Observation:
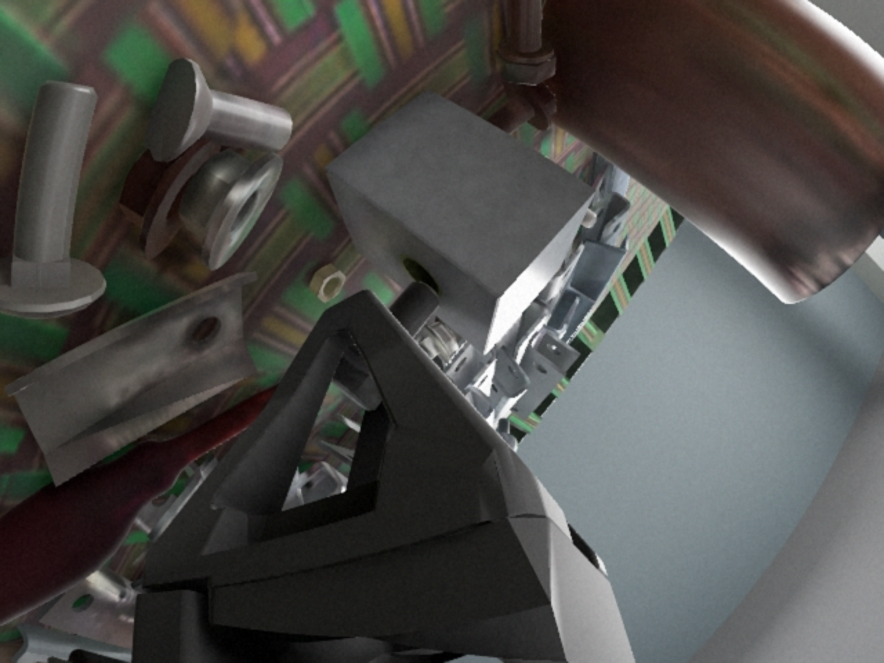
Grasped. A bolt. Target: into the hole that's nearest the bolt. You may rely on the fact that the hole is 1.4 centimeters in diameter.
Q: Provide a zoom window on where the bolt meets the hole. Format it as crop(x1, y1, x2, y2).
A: crop(310, 210, 510, 410)
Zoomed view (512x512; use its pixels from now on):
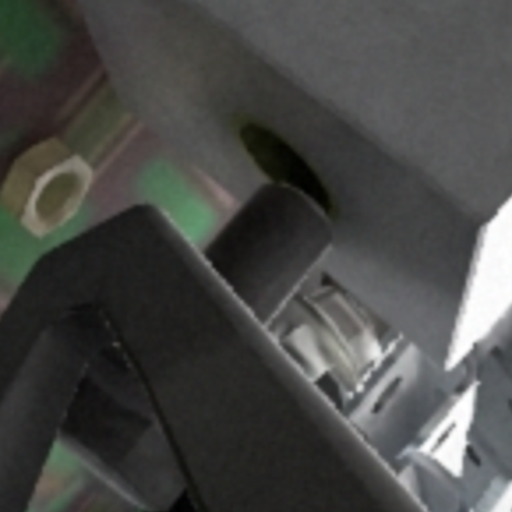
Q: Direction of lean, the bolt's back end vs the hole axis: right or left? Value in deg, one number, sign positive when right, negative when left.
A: 4
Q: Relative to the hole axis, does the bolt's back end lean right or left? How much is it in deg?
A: right, 4°
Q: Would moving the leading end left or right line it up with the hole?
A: left
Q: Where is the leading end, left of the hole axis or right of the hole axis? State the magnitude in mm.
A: right, 4 mm
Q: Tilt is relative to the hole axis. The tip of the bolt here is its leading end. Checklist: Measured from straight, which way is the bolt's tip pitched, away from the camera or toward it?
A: The tip is pitched 4° away from the camera.
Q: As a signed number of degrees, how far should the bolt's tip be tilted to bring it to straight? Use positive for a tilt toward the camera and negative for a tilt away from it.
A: +4°
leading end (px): [301, 207]
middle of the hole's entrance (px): [284, 168]
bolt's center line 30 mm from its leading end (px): [127, 420]
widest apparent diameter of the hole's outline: 124 px
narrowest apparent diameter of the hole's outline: 37 px
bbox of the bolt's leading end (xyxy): [264, 175, 339, 239]
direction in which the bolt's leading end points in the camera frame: [0.59, -0.75, 0.30]
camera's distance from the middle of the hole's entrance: 12.4 cm
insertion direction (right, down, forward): [0.66, -0.71, 0.24]
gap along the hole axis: 2 mm
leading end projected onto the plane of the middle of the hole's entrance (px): [313, 195]
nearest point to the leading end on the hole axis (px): [272, 180]
